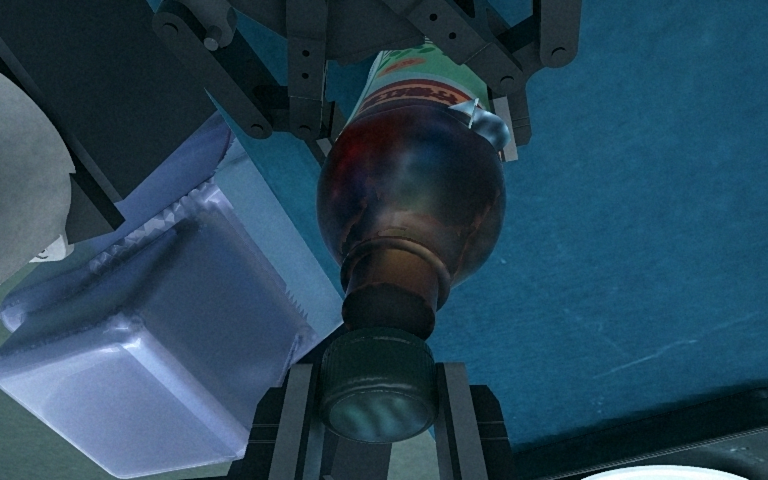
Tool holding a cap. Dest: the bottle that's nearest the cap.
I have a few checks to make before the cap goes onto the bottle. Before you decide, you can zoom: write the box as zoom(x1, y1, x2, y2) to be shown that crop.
zoom(240, 170, 490, 420)
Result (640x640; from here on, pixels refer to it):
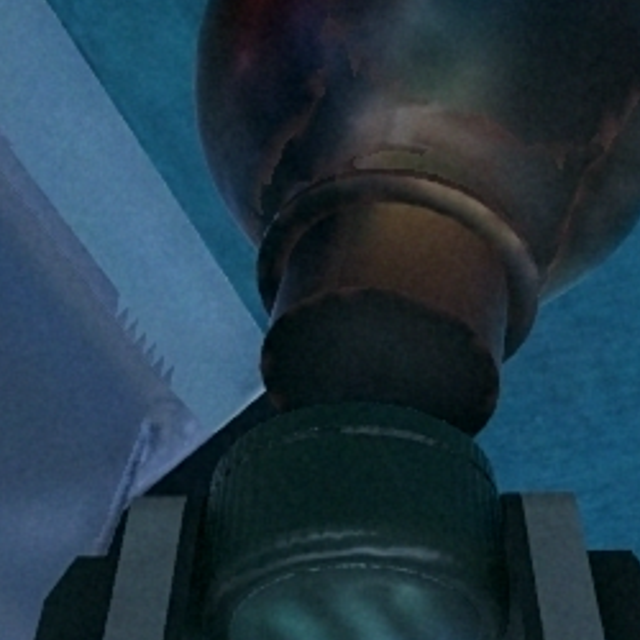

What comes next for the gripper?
Tilt the cap's tail end 10° left and 4° closer to the camera, pivoting on its leading end. Shift the cap 5.6 mm closer to the camera. Then guide it straight on.

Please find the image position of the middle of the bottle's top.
(378, 379)

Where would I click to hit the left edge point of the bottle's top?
(259, 355)

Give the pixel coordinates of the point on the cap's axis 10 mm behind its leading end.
(354, 578)

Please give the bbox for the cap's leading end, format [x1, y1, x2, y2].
[211, 400, 496, 567]

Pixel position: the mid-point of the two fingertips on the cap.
(354, 608)

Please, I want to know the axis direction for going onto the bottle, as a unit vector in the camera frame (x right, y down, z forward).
[0.14, -0.58, 0.80]

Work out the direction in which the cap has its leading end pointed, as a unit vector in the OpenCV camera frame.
[-0.01, -0.67, 0.74]

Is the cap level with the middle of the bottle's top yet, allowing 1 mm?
No

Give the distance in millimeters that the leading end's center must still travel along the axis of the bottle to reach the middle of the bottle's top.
10.4 mm

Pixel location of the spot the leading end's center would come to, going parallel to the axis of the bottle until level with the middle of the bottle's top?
(369, 415)
